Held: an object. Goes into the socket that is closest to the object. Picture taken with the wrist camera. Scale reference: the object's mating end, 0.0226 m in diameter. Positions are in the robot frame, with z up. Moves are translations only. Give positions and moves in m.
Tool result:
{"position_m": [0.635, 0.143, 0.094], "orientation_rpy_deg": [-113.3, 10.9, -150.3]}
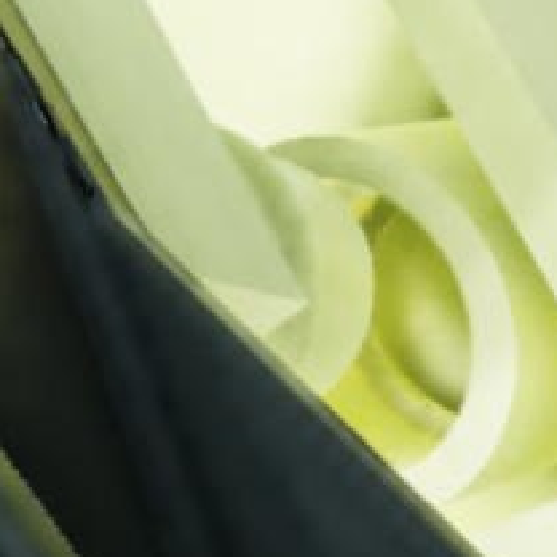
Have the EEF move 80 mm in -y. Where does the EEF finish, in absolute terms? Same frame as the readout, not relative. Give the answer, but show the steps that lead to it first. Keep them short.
Now at [0.635, 0.143, 0.094]
Move by [0.000, -0.080, 0.000]
x: 0.635 + 0.000 = 0.635
y: 0.143 - 0.080 = 0.063
z: 0.094 + 0.000 = 0.094
Answer: [0.635, 0.063, 0.094]
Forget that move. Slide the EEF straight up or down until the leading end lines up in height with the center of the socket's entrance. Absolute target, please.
[0.635, 0.143, 0.089]
